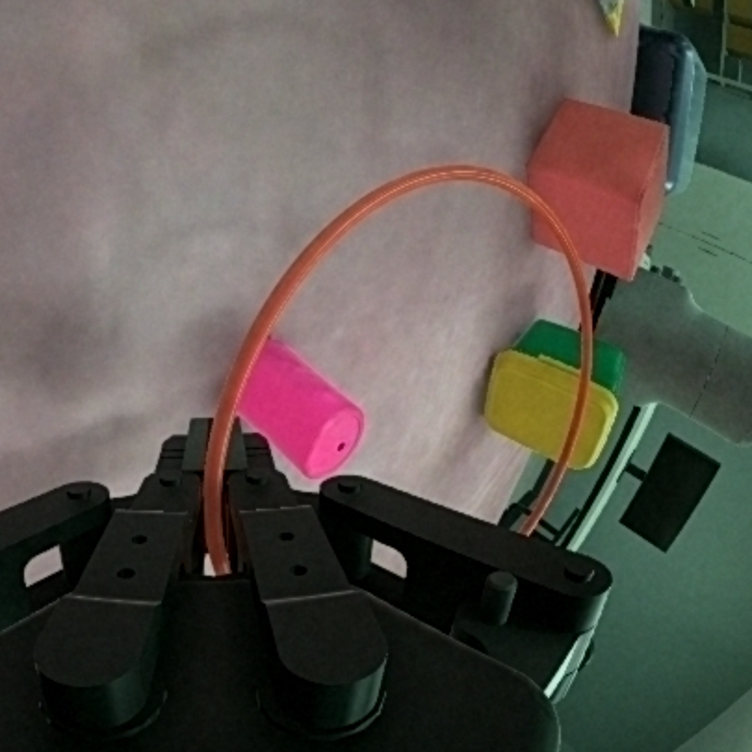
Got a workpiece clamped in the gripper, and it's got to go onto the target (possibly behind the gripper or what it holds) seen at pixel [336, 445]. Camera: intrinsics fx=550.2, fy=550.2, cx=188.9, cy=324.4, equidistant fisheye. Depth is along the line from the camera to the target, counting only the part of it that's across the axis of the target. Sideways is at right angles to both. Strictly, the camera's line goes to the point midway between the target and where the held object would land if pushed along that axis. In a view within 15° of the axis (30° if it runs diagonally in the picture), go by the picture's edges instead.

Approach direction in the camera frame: [-0.53, -0.40, 0.75]
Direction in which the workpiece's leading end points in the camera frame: [-0.33, -0.20, 0.92]
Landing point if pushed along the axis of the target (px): [364, 384]
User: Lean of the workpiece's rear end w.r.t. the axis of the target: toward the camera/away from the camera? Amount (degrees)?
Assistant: Toward, 19 degrees
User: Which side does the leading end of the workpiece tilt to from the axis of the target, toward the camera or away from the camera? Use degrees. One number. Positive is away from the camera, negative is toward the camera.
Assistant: 19
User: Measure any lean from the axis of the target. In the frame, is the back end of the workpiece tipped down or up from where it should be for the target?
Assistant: up
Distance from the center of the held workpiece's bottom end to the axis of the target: 21.8 mm
